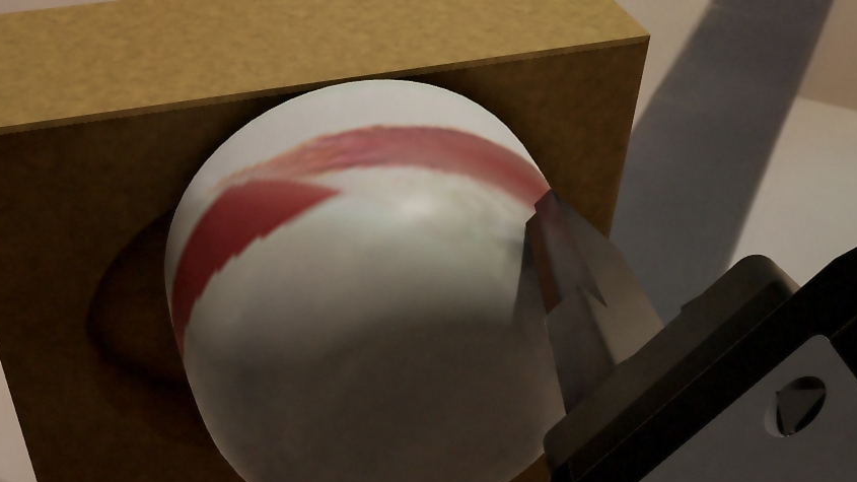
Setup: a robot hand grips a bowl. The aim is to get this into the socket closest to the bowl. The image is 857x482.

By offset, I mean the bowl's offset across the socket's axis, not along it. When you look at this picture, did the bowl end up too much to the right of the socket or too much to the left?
right
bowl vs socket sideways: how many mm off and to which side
23 mm, right
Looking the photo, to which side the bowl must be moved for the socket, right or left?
Left
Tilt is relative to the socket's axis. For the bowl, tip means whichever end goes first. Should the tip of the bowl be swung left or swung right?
It should be swung left.
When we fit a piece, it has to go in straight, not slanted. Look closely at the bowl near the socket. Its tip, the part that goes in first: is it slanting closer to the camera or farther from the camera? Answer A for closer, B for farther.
B
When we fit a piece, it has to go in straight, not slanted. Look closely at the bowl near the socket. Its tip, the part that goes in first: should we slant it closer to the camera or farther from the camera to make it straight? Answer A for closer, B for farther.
A
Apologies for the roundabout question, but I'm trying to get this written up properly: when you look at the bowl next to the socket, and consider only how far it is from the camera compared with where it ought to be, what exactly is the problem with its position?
It's too close to the camera
